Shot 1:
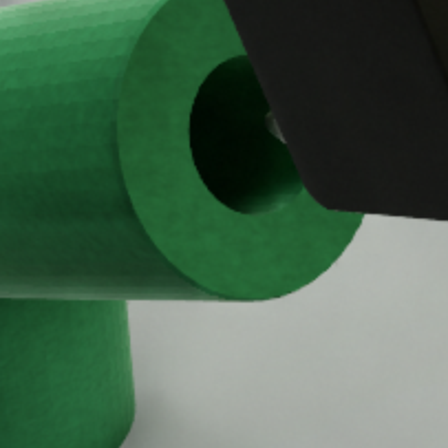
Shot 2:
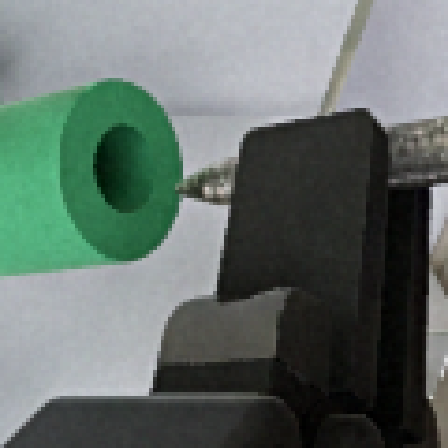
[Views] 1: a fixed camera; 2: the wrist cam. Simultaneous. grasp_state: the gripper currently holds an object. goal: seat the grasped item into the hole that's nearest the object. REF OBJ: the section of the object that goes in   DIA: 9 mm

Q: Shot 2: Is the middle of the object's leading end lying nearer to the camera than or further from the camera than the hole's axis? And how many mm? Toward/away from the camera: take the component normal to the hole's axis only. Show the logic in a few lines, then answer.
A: Shot 2: leading end at (177, 189), hole at (125, 168)
Shot 1: leading end at (270, 121), hole at (254, 135)
Let g be the gap along the axis, d the offset away from shot 2's camera, and s the offset downward in shot 2
s ≈ 4.8 mm
In shot 2 it looks 7.6 mm out along the axis: 0.73 g + 0.68 d - 0.01 s = 7.6
In shot 1 it looks 1.5 mm out along the axis: 0.61 g - 0.41 d - 0.68 s = 1.5
Solving: g = 8.9 mm, d = 1.7 mm
Final answer: 1.7 mm further
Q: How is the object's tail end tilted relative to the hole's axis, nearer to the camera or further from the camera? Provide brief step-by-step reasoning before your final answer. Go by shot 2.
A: If it were straight, the object would be seen about 50° from end-on
It's seen about 55° from end-on
Its tail end leans 55 - 50 = 5° further from the camera, so its leading end points nearer to the camera
Final answer: further
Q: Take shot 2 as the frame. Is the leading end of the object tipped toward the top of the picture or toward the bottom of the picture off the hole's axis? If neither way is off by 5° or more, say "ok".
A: ok
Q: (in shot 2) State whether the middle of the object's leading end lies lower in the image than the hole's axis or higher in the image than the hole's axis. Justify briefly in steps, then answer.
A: Leading end at (177, 189), hole at (125, 168)
Gap along the axis ≈ 8.9 mm
Pushed straight in, it lands at (136, 196)
Its miss has a component of 29.5 px toward the bottom of the picture
Scale that way ≈ 6.18 px/mm
Offset = 29.5 / 6.18 = 4.8 mm
Final answer: lower
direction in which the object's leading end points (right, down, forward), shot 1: [-0.63, -0.10, 0.77]
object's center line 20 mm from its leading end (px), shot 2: (285, 173)
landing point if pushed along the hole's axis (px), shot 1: (209, 126)
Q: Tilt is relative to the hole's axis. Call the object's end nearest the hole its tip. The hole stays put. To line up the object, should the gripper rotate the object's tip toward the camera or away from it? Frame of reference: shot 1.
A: Rotate the tip 4° toward the camera.
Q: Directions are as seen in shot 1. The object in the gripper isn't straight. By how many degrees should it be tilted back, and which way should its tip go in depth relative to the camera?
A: 4°, tip toward the camera
